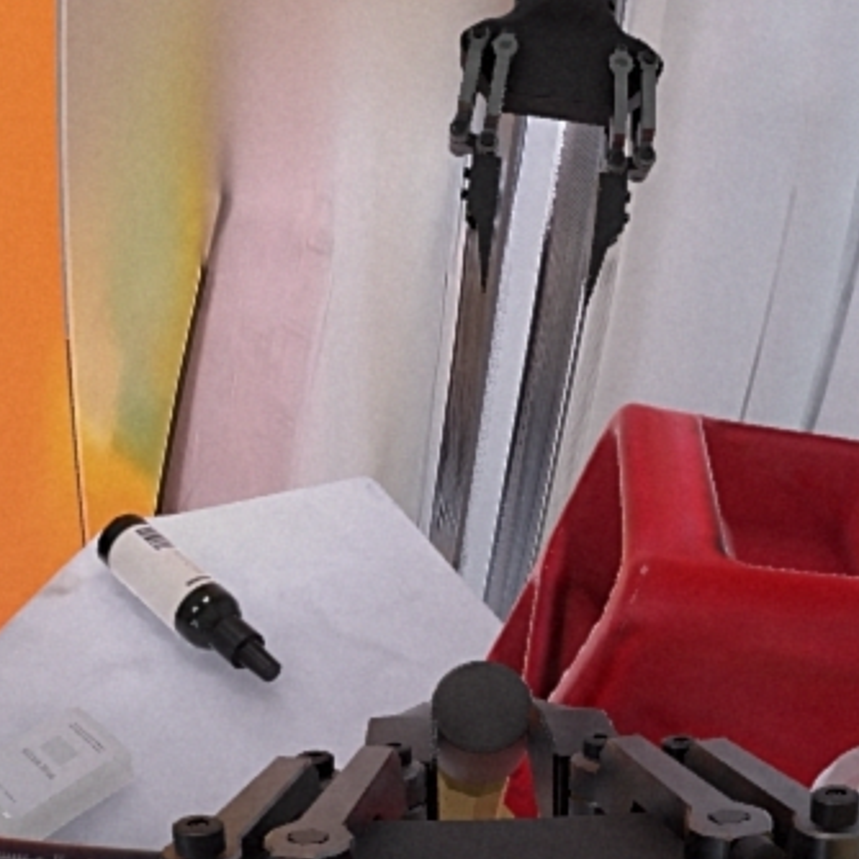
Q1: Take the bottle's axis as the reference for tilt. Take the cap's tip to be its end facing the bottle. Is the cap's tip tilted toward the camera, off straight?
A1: No.
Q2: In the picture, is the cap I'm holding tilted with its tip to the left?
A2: No
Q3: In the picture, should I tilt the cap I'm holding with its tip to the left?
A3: Yes
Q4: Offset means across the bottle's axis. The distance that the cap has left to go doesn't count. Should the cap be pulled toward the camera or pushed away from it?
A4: pulled
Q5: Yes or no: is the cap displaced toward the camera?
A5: No
